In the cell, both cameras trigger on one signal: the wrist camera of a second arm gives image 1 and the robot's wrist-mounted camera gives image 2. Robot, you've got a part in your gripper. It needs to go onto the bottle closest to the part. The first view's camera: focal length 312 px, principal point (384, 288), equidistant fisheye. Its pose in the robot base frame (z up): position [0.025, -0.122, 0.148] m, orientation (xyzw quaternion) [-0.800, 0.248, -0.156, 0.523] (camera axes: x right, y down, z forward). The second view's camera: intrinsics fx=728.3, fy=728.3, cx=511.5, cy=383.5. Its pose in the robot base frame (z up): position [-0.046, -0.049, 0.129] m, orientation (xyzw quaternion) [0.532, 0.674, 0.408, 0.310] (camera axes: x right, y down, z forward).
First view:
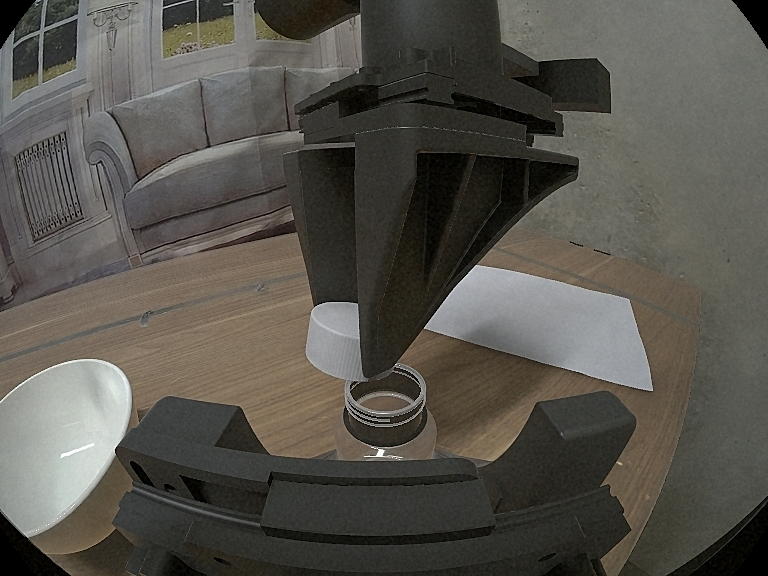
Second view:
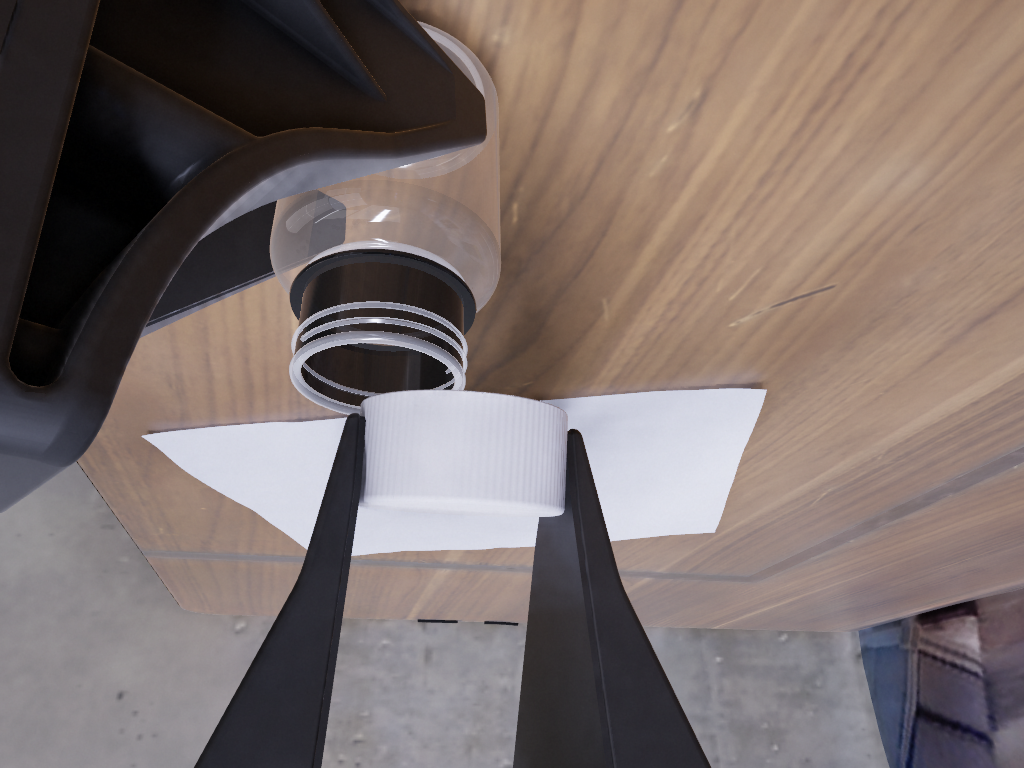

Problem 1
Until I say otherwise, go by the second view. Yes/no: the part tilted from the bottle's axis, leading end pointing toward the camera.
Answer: yes
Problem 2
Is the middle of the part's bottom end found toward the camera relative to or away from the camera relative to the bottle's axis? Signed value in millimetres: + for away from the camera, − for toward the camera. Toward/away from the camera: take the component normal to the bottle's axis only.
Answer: -6
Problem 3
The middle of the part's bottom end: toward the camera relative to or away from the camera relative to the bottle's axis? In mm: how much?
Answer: toward, 6 mm
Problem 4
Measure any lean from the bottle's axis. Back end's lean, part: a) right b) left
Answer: b
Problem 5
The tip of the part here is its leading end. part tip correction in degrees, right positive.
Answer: -1.5
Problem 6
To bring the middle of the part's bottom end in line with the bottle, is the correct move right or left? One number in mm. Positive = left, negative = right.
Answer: 15
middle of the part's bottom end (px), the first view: (349, 359)
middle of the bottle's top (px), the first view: (385, 384)
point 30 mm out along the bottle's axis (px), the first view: (384, 320)
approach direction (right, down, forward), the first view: [0.01, 0.91, 0.40]
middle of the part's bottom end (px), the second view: (461, 407)
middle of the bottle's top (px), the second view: (378, 384)
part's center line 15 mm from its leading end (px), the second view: (456, 491)
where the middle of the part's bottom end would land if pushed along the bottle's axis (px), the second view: (462, 373)
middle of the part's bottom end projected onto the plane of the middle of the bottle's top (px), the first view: (350, 372)
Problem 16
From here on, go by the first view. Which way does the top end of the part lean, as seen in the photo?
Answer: Right
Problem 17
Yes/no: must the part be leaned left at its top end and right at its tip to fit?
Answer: yes
